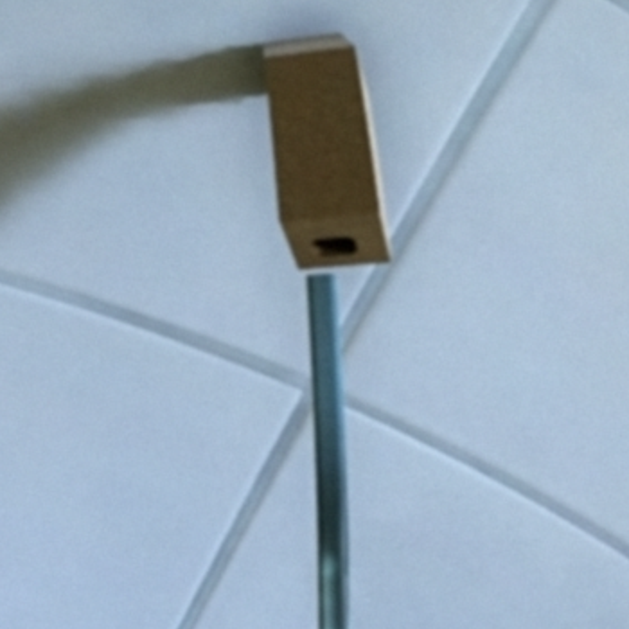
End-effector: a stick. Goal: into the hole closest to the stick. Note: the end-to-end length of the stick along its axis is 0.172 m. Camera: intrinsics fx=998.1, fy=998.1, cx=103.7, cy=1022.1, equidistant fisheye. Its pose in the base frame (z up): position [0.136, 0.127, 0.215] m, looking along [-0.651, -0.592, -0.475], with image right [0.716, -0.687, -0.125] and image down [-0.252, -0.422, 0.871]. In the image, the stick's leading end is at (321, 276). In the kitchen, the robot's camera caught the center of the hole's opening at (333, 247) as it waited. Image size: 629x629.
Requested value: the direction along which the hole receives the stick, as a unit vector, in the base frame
[0.35, 0.50, -0.79]
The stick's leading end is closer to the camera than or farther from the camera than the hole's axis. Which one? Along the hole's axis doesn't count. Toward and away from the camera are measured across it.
Closer
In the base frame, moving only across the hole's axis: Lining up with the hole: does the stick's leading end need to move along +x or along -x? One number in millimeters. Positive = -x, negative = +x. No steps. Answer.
-1
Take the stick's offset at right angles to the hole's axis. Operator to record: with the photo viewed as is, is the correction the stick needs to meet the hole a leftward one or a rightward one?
Rightward
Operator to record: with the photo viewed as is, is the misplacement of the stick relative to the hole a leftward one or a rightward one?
Leftward
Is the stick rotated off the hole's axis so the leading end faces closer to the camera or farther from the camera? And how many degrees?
Closer, 12°
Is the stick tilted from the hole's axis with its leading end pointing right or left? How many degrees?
Right, 1°
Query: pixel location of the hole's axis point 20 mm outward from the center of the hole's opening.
(343, 354)
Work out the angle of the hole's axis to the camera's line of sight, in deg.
54°
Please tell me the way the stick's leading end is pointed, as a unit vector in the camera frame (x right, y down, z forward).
[-0.03, -0.93, -0.35]
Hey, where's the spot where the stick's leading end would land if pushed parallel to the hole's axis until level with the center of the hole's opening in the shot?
(318, 240)
